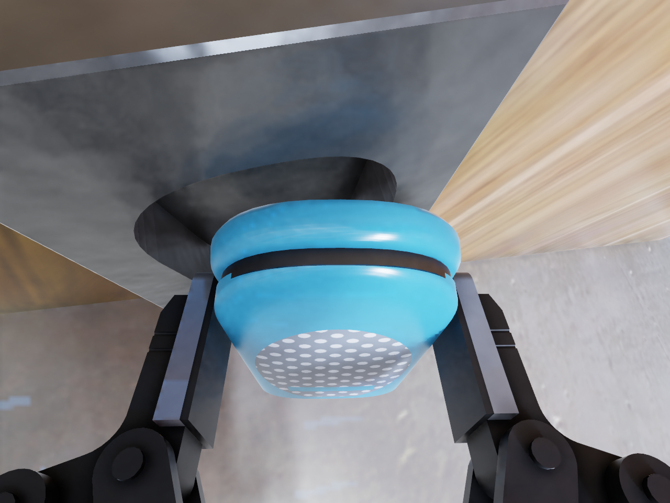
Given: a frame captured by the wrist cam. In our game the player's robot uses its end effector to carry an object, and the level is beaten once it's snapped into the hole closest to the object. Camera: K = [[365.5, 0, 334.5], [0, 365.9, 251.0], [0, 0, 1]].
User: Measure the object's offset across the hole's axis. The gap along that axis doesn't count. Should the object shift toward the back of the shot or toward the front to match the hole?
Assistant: Toward the front

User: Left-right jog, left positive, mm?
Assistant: 12.0 mm

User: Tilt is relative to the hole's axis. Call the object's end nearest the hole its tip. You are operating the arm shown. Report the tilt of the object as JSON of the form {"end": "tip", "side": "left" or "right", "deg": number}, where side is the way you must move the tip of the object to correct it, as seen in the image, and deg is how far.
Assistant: {"end": "tip", "side": "left", "deg": 14}

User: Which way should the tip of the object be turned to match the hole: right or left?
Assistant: Left

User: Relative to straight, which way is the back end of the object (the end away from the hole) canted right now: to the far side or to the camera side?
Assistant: Camera side

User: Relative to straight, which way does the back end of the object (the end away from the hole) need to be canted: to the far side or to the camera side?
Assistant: Far side

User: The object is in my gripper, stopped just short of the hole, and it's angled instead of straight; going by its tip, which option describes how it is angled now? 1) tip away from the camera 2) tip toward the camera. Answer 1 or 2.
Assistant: 1
